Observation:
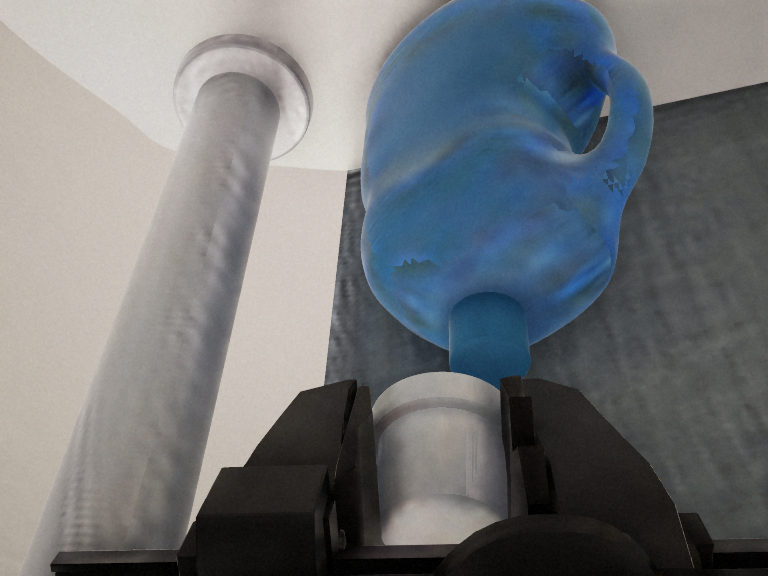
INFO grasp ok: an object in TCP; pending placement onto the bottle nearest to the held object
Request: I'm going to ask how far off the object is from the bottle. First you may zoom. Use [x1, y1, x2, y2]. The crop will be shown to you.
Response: [260, 166, 670, 576]
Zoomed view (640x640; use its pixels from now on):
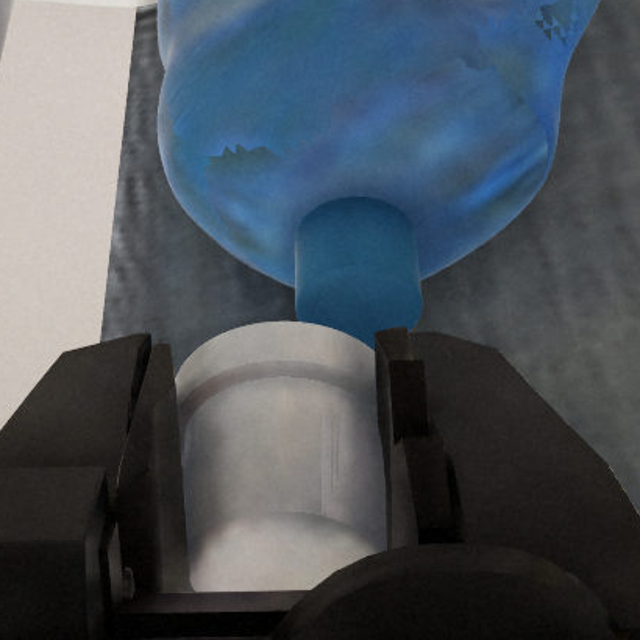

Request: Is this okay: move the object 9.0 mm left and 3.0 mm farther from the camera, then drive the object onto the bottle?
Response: Not yet. That move goes the wrong way. Swing the object's tail end 4° farther from the camera, pivoting on its leading end. Move the object 9.0 mm right and 3.0 mm farther from the camera. Then push it straight on.

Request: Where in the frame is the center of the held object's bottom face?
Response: [284, 398]

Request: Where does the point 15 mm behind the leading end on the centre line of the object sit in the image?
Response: [285, 507]

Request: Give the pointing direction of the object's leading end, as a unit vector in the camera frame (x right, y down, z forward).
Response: [0.05, -0.63, 0.77]

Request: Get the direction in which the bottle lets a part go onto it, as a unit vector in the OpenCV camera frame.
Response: [0.05, -0.69, 0.73]

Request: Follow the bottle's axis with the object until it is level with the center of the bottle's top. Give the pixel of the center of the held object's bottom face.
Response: [284, 296]

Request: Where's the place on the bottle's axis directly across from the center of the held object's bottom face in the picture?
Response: [364, 413]
